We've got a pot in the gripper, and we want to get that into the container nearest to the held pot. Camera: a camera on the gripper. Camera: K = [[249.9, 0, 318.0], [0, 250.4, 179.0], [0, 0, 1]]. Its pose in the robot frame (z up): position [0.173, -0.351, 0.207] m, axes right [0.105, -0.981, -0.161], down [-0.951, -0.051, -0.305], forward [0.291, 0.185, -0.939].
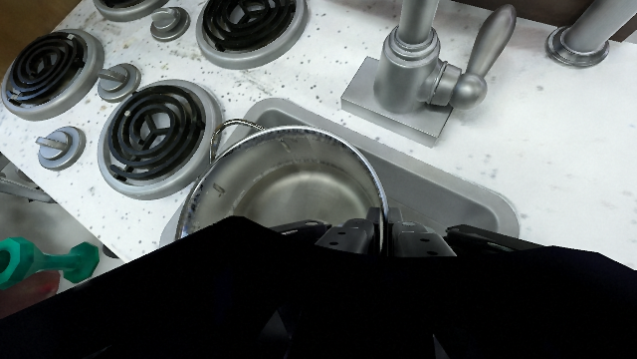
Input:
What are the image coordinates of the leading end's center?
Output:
(304, 238)
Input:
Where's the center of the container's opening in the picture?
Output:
(322, 231)
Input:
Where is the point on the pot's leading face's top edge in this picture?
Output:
(306, 177)
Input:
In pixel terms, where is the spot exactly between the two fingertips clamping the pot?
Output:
(384, 225)
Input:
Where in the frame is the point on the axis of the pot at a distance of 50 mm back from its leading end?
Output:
(280, 225)
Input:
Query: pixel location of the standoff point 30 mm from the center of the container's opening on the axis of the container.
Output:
(315, 227)
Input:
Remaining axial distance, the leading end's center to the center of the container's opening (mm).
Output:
Unclear when looking along the axis: probably 2 to 24 mm. A look from the side would settle it.
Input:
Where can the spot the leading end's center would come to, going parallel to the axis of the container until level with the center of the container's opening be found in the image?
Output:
(306, 239)
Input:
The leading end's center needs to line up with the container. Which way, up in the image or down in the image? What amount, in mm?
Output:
Up, 5.6 mm
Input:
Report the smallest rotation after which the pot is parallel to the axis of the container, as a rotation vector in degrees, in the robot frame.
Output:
[5, -4, 0]
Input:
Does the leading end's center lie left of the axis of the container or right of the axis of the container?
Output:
Left
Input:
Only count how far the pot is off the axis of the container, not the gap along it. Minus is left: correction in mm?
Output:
13.1 mm
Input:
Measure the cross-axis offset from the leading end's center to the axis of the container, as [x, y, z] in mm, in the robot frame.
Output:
[7.0, -12.4, 0.0]
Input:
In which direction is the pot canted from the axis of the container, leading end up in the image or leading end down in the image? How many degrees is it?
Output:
Down, 4.5°
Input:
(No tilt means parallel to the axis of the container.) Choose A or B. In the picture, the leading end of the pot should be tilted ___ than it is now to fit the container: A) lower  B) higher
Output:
B
